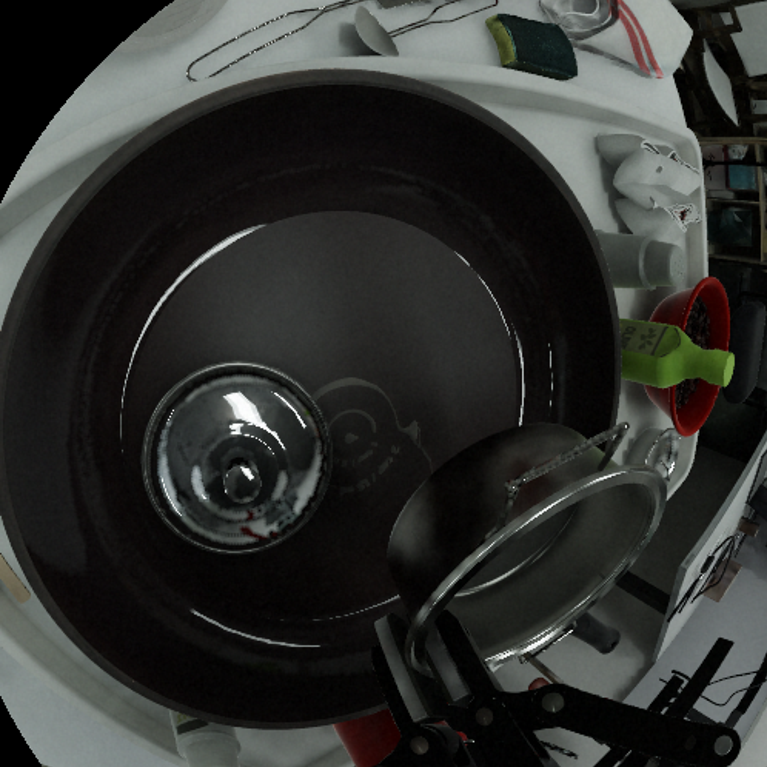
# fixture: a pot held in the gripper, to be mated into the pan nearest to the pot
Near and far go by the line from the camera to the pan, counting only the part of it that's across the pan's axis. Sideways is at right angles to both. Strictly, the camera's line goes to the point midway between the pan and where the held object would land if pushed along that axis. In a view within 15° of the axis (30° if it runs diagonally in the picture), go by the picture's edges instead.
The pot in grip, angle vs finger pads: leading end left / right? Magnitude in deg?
Left, 3°
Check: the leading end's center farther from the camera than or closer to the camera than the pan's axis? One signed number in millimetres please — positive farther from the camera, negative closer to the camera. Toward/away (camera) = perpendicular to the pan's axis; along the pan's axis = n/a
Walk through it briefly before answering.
Leading end at [496, 519], pan at [399, 485]
Gap along the axis ≈ 34.1 mm
Pushed straight in, it lands at [445, 483]
Its miss has a component of 34.4 px farther from the camera
Scale that way ≈ 1.84 px/mm
Offset = 34.4 / 1.84 = 18.7 mm
Answer: 18.7
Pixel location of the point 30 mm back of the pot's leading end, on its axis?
[543, 579]
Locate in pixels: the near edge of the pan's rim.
[87, 200]
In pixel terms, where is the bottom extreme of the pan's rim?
[229, 719]
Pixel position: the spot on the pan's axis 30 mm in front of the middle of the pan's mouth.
[440, 521]
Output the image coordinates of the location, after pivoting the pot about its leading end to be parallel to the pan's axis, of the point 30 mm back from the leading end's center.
[556, 560]
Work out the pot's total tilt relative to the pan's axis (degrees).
15°
